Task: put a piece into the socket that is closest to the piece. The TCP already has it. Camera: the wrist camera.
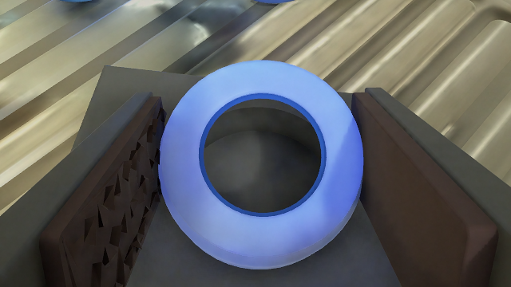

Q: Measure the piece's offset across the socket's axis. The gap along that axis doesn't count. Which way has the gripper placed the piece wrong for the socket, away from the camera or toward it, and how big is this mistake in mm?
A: Toward the camera, 2.7 mm.
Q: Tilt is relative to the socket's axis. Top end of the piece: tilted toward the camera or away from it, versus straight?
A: Toward
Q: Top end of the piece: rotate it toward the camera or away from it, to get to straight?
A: Away
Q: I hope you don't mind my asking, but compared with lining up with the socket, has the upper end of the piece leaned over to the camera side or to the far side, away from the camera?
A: Camera side
